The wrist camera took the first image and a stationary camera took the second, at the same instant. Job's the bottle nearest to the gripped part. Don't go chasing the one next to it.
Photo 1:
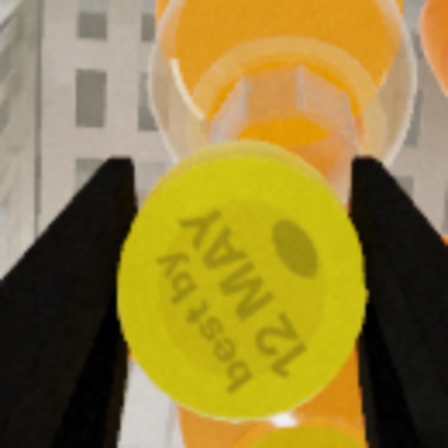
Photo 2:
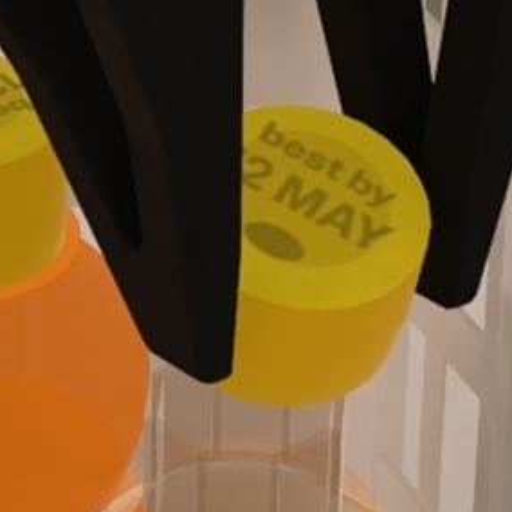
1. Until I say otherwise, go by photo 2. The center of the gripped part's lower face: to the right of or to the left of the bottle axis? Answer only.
right
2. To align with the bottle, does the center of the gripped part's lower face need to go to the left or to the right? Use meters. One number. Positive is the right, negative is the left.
-0.0029
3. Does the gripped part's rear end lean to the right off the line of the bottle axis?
yes
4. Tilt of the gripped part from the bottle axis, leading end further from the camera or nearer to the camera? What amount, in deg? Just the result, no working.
19 deg further
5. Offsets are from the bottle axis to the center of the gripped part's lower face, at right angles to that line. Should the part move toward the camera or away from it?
toward
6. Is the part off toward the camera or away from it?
away
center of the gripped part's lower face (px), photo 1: [242, 248]
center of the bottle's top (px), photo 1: [287, 182]
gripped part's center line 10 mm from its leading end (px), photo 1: [242, 268]
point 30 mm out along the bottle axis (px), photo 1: [294, 332]
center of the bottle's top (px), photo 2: [245, 401]
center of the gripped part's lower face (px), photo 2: [274, 303]
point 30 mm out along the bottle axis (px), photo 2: [250, 167]
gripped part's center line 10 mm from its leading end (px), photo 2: [290, 248]
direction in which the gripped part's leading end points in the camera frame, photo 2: [-0.19, 0.57, 0.80]
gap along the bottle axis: 0.0081 m
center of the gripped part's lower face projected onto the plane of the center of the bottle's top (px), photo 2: [272, 364]
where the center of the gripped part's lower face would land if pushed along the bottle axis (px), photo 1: [244, 214]
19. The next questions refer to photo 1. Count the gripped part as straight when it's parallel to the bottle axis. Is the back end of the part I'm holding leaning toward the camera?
Yes.
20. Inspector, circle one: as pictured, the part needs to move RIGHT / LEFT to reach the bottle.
Right
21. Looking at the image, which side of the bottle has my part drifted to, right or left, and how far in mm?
Left, 6.1 mm
